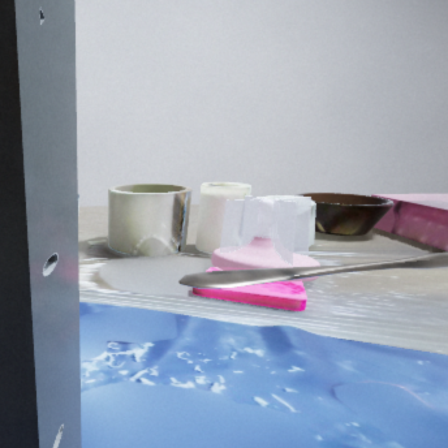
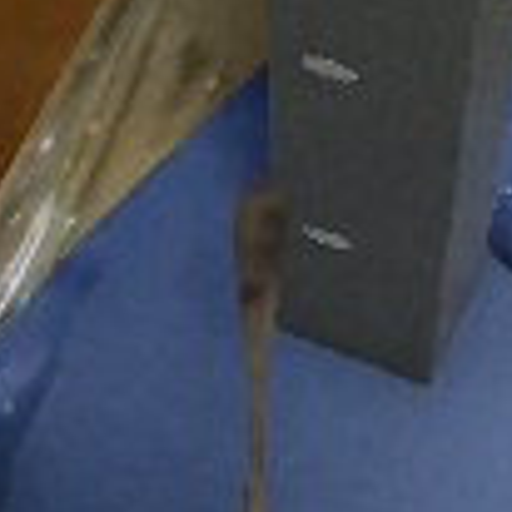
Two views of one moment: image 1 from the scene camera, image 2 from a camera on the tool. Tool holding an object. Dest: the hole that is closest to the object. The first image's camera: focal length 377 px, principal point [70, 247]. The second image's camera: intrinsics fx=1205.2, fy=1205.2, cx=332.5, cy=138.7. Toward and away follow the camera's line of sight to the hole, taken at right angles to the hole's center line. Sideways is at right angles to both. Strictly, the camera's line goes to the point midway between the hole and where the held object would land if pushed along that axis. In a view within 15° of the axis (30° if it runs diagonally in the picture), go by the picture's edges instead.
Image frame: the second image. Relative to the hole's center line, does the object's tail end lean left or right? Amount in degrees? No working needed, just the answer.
right, 24.7°
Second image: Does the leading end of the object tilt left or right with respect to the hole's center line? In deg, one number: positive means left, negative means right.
24.7
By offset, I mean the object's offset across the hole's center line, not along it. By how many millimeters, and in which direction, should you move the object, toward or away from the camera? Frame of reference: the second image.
2 mm toward the camera
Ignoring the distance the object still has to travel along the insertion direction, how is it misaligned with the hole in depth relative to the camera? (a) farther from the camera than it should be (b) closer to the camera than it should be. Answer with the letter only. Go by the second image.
a
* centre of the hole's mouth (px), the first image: [51, 264]
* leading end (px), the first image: [180, 282]
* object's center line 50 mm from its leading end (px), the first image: [365, 266]
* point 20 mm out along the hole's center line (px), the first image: [134, 269]
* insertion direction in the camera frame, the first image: [-0.97, -0.06, 0.25]
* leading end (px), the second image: [259, 177]
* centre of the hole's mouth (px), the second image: [330, 69]
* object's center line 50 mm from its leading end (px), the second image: [257, 418]
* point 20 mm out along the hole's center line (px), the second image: [285, 134]
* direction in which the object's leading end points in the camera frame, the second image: [-0.03, -0.73, 0.68]
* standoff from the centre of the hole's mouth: 30 mm
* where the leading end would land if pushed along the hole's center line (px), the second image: [328, 76]
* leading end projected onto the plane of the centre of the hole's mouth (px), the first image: [50, 272]
